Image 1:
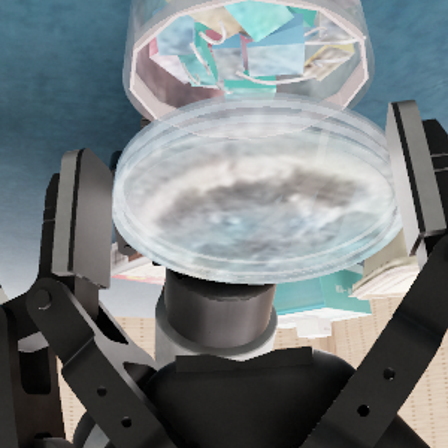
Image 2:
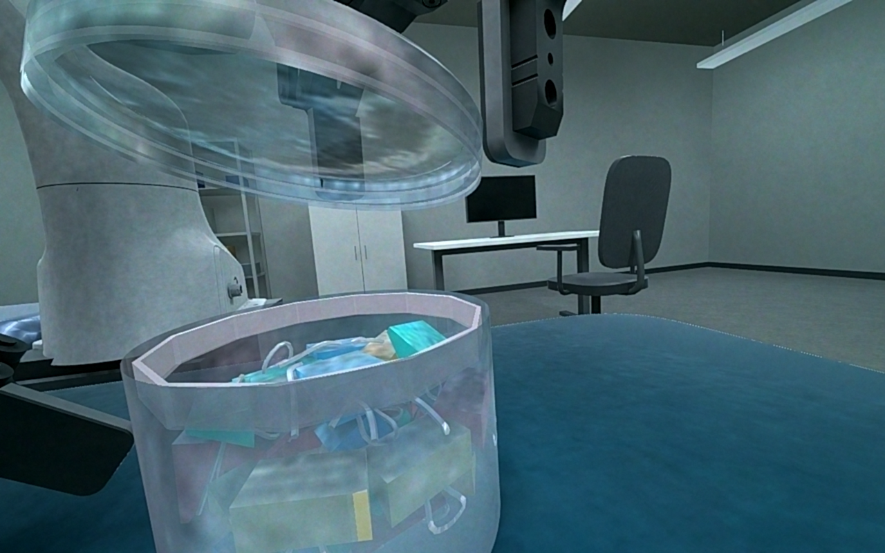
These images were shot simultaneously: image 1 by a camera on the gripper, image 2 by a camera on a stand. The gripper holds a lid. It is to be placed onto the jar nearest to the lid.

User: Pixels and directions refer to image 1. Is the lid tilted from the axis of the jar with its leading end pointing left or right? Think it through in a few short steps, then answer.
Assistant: Leading end at (260, 195)
10 mm back along its center line: (260, 220)
If it were straight, that would be at (262, 222)
The difference has a component of 1.1 px left
At about 2.93 px/mm, that's 1.1 / 2.93 = 0.4 mm
Its rear end leans asin(0.4 / 10) = 2° that way, so its leading end points right
Answer: Right

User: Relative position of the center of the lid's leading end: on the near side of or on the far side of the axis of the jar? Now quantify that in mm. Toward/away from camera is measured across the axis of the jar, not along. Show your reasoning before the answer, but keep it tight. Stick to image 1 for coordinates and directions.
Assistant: Image 1: leading end at (260, 195), jar at (249, 82)
Image 2: leading end at (302, 169), jar at (332, 320)
Let g be the gap along the axis, d the offset away from image 1's camera, and s the offset to the right in image 1
s ≈ 1.2 mm
In image 1 it looks 39.6 mm out along the axis: 0.82 g + 0.57 d = 39.6
In image 2 it looks -3.6 mm across the axis (right is positive): -0.94 d + 0.33 s = -3.6
Solving: g = 45.3 mm, d = 4.3 mm
Answer: 4.3 mm to the far side

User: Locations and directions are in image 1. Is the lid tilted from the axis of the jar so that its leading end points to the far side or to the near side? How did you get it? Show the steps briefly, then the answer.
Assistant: If it were straight, the lid would be seen about 69° from end-on
It's seen about 57° from end-on
Its rear end leans 69 - 57 = 12° to the near side, so its leading end points to the far side
Answer: Far side
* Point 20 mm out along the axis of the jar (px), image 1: (252, 127)
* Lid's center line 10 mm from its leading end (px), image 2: (304, 135)
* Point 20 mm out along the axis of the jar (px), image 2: (325, 256)
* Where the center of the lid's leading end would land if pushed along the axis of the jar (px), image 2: (320, 324)
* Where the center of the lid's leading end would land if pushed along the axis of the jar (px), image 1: (252, 88)
